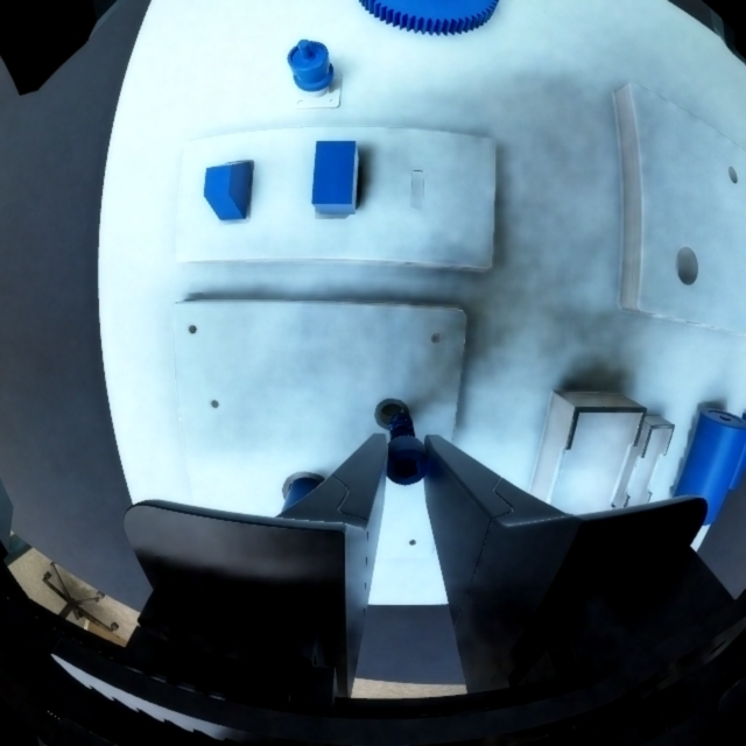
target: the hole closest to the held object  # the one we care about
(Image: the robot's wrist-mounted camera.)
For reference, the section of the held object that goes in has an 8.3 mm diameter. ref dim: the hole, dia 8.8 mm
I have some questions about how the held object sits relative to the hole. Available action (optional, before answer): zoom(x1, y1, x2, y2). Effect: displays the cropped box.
zoom(340, 360, 460, 480)
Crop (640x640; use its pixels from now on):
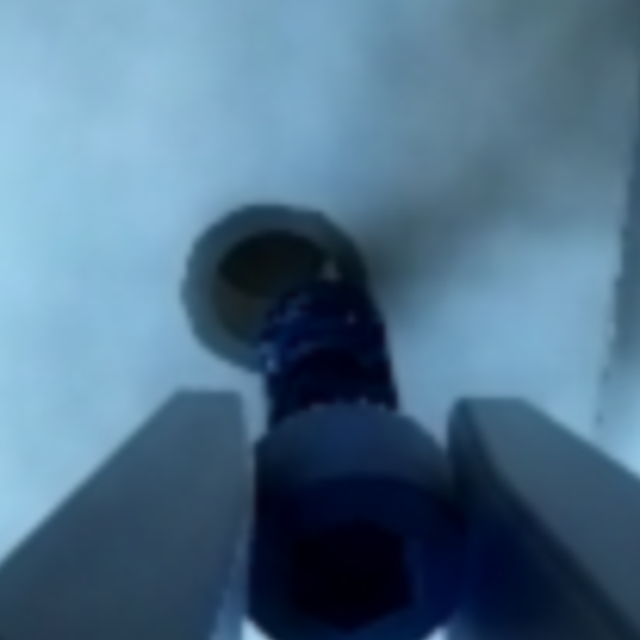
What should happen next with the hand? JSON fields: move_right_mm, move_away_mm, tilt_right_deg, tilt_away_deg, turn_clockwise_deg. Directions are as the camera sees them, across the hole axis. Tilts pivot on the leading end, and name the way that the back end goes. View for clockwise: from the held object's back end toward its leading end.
{"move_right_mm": -2.7, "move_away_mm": -1.6, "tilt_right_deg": 1, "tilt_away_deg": -5, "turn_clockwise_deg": 0}
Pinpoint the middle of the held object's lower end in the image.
[322, 332]
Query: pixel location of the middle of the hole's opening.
[275, 291]
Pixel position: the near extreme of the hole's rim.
[266, 231]
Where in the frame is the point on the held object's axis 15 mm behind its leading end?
[337, 449]
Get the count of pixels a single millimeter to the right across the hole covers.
14.6
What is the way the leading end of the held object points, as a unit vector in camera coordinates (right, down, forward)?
[0.01, -0.34, 0.94]
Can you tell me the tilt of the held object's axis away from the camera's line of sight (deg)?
28 deg
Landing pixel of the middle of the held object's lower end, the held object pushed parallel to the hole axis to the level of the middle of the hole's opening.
[318, 307]
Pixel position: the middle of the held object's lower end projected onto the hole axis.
[278, 315]
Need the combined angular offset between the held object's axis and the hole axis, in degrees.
5 deg
